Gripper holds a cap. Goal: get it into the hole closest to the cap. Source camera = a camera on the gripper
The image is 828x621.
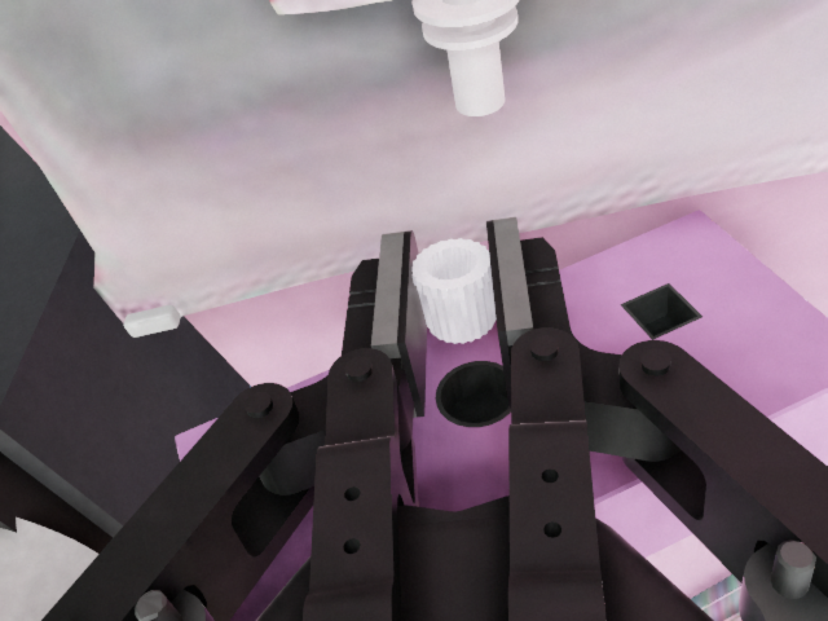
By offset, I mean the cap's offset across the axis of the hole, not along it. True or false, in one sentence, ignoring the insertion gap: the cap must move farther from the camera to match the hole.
False, it must not move farther from the camera.
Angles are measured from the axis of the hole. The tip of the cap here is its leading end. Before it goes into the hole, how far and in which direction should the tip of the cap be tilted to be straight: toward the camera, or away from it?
3.7° away from the camera
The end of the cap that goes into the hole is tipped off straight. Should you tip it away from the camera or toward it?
away
